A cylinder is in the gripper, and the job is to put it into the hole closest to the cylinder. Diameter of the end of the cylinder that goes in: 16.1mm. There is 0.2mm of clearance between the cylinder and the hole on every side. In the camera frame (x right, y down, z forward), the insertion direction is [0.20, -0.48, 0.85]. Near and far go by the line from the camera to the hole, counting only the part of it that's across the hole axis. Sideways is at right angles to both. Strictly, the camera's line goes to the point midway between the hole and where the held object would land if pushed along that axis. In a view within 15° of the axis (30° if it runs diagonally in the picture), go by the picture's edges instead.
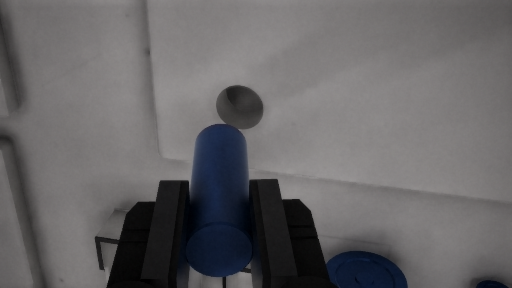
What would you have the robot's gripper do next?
Swing the cylinder's back end 13.0° left and 8.2° farther from the camera, pivoting on its leading end. Then guide it straight in.
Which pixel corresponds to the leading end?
(220, 146)
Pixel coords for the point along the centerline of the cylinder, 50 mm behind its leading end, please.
(221, 249)
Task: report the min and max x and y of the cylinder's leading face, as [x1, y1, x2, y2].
[194, 122, 246, 168]
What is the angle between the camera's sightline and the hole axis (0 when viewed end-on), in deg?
29.1°
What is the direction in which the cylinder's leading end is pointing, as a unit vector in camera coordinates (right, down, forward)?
[-0.06, -0.47, 0.88]
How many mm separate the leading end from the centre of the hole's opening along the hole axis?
26.8 mm
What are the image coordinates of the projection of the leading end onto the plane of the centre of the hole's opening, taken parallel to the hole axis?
(240, 108)
